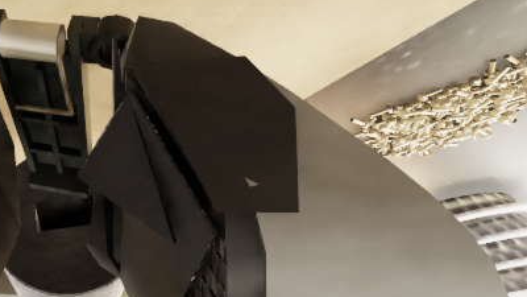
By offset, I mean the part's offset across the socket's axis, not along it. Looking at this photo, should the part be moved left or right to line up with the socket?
It should be moved right.
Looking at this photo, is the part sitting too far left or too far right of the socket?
It's sitting too far left.
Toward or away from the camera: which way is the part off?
Away from the camera
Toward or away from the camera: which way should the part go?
Toward the camera
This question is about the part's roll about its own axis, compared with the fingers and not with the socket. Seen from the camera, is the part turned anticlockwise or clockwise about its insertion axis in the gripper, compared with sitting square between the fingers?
Clockwise
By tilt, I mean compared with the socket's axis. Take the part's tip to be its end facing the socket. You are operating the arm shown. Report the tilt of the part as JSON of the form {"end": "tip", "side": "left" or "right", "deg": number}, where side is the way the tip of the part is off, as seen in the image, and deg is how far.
{"end": "tip", "side": "right", "deg": 4}
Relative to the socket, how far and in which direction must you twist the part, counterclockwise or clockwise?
Twist it 21° counterclockwise.
